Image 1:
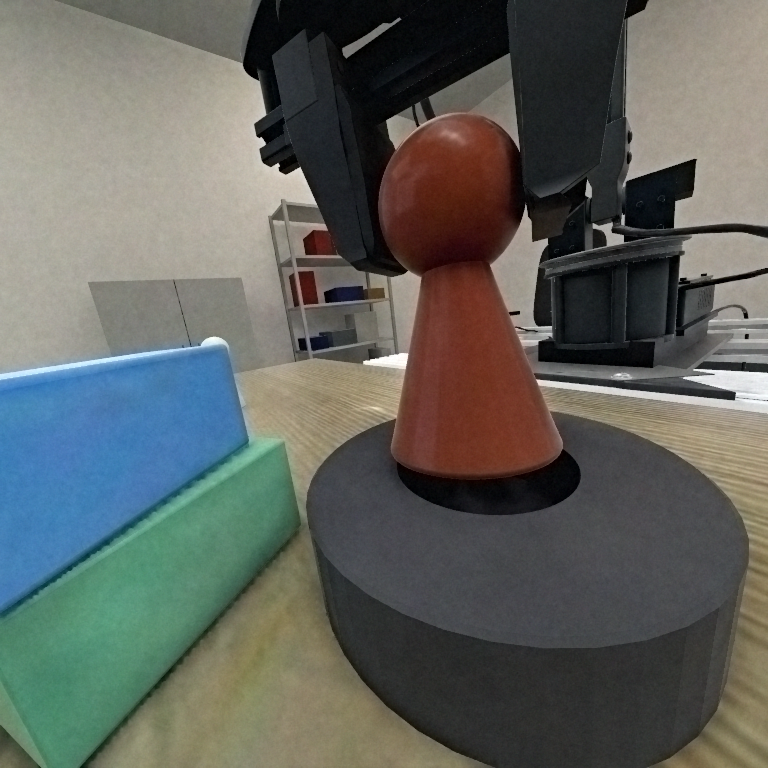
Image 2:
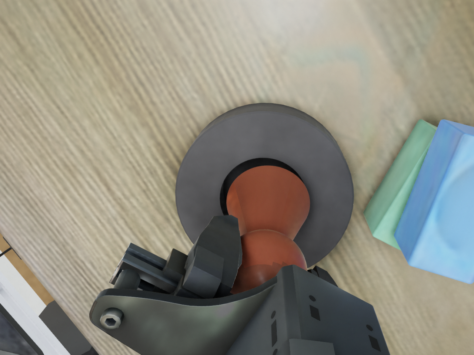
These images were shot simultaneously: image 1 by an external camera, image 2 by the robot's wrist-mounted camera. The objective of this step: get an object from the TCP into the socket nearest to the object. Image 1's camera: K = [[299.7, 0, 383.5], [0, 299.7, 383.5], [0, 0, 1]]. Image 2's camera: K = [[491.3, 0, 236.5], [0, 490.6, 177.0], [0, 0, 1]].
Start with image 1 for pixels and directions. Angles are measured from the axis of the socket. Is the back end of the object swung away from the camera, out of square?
Yes

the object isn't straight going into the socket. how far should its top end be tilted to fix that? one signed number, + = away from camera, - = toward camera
-6°

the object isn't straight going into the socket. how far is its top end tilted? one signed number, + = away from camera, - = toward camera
+6°

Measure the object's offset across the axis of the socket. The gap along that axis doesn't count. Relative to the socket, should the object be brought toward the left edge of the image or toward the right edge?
It should be brought toward the right edge.

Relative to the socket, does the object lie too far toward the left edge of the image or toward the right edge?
It lies too far toward the left edge.

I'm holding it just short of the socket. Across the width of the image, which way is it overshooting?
To the left.

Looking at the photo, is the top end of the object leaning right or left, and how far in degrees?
Left, 2°

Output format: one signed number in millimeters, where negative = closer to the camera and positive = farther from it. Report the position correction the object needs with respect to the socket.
1
